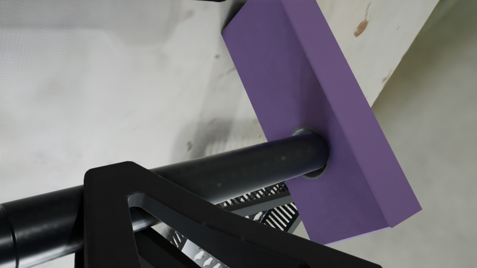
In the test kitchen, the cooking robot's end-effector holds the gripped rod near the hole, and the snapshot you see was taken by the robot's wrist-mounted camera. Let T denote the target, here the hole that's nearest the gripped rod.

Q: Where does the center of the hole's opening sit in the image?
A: [307, 153]
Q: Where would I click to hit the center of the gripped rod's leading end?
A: [313, 150]
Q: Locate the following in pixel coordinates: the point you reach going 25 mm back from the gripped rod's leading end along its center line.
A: [277, 160]
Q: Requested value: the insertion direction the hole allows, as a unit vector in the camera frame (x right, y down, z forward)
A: [0.76, -0.16, 0.63]
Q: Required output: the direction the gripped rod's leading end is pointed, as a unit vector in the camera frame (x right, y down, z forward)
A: [0.73, -0.14, 0.67]
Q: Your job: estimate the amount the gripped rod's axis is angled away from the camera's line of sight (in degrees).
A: 38
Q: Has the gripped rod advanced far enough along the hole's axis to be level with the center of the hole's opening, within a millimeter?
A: yes
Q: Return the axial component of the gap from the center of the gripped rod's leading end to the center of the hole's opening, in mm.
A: 0.8
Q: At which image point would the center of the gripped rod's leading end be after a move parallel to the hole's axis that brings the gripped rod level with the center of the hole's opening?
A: [314, 150]
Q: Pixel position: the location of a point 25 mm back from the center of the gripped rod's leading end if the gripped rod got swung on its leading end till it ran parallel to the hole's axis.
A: [275, 161]
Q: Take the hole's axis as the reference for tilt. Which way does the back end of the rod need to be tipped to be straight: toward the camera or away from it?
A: The back end needs to be tipped away from the camera.
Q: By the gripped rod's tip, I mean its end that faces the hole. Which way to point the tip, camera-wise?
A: Toward the camera.
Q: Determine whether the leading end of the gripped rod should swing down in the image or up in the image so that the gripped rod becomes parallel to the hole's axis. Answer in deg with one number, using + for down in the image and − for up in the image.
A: 0
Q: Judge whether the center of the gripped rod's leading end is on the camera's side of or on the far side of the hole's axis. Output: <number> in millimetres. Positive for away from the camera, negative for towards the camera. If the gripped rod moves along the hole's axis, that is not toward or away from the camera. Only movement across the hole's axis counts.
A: -4.9
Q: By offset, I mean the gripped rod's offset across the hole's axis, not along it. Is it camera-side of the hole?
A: Yes.
